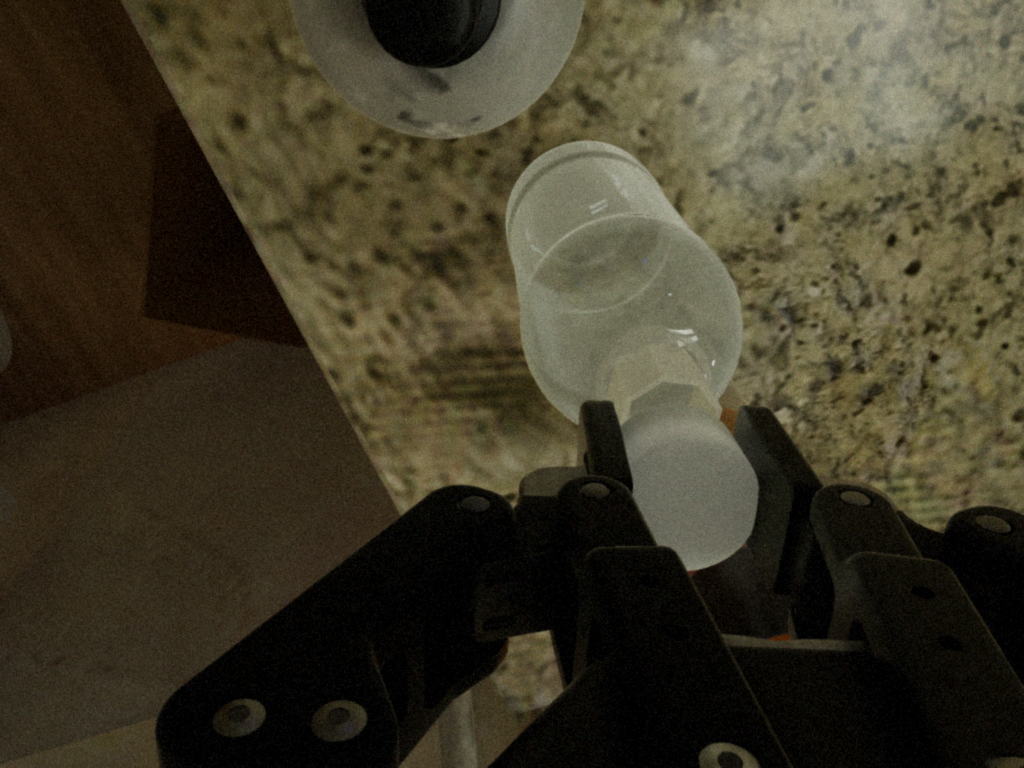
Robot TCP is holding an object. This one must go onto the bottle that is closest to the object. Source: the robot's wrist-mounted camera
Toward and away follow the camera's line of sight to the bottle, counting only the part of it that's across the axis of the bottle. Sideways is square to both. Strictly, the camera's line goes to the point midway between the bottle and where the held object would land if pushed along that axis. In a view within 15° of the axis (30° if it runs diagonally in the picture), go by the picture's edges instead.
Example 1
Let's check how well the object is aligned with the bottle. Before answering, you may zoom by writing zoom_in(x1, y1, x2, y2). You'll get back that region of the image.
zoom_in(530, 330, 820, 620)
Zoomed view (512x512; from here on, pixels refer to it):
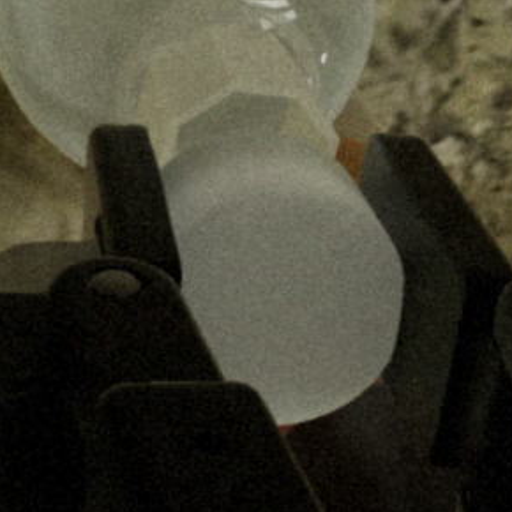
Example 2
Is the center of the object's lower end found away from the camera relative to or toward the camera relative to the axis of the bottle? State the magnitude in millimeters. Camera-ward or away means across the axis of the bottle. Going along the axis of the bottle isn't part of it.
Away, 2.4 mm
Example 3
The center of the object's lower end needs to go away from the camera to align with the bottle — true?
No
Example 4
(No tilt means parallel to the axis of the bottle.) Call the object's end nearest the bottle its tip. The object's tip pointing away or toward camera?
away
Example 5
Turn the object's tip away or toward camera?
toward
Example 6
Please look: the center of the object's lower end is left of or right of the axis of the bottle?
Left
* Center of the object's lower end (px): (247, 244)
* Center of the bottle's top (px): (247, 162)
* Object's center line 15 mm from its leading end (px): (271, 299)
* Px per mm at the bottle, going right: 8.1
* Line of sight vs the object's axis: 25 degrees
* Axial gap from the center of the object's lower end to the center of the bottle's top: 12.6 mm
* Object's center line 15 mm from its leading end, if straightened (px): (278, 322)
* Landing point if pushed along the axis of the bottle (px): (225, 187)
